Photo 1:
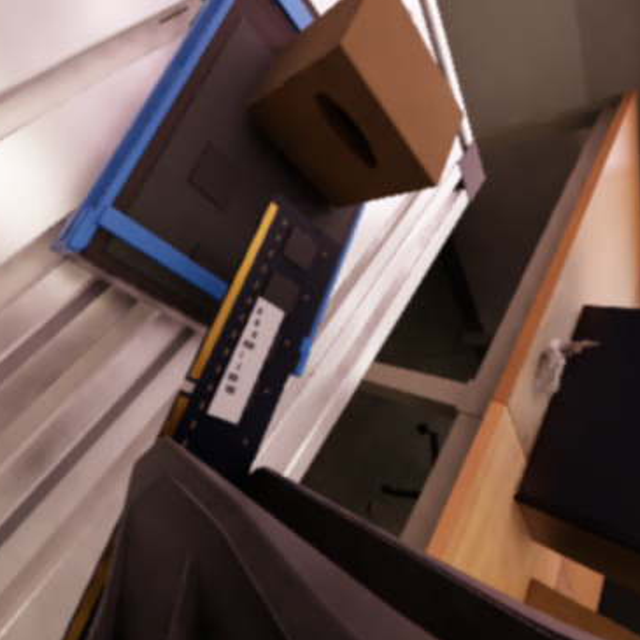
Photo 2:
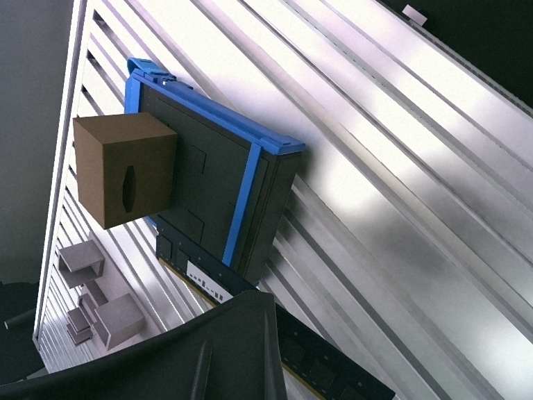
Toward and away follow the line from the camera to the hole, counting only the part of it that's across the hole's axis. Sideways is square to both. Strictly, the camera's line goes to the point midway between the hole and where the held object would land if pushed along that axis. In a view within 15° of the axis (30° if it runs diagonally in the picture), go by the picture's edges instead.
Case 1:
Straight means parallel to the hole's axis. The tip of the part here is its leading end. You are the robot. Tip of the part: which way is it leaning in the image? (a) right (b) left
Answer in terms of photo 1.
b

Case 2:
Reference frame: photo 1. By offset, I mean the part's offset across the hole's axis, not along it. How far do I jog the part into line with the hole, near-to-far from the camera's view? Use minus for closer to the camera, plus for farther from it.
+8 mm

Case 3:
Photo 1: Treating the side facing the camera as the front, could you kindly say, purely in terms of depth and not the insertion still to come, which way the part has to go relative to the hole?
Toward the back

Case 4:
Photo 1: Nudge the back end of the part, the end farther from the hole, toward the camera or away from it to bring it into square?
Toward the camera

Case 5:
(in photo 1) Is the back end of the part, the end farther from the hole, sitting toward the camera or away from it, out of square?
Away from it
